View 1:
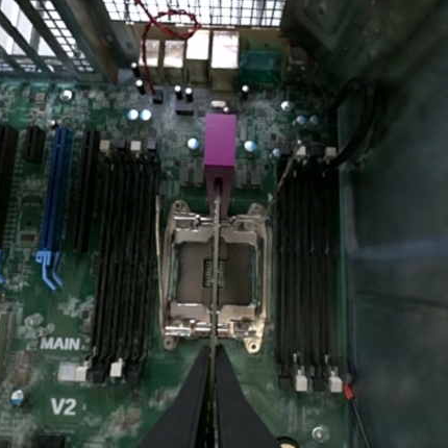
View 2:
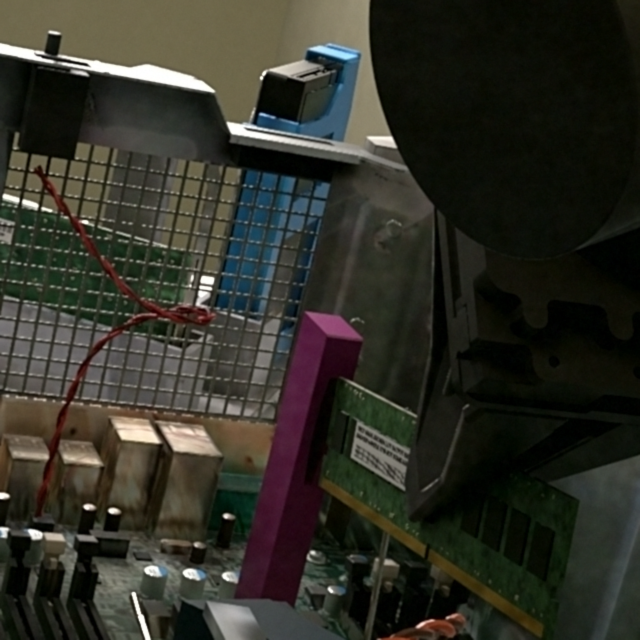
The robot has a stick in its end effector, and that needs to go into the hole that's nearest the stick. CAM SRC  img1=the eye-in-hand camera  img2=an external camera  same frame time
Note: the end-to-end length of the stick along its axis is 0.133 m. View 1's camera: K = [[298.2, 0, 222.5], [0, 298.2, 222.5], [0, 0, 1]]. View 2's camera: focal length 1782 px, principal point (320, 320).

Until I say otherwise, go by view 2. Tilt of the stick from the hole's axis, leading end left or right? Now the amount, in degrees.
Left, 2.9°
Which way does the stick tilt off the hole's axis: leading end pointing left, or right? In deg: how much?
Left, 2.9°
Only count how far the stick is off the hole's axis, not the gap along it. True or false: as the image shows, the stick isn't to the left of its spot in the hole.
True
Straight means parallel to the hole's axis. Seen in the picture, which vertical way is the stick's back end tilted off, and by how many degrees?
Up, 9.1°
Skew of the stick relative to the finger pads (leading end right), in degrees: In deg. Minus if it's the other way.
1.3
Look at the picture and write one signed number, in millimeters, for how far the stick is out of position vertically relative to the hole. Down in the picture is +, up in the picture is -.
-2.6 mm
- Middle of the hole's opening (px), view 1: (218, 188)
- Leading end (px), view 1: (218, 199)
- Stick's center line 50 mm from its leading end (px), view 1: (214, 317)
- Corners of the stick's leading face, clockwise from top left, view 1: (216, 184), (219, 184), (219, 212), (216, 212)
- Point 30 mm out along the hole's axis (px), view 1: (215, 254)
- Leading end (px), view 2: (330, 431)
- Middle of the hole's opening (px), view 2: (321, 431)
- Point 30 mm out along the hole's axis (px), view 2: (356, 474)
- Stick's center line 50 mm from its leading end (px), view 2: (402, 475)
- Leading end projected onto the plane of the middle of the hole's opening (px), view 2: (323, 423)
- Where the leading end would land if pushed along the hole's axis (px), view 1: (218, 186)
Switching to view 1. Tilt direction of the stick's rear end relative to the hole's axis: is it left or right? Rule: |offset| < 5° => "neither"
neither
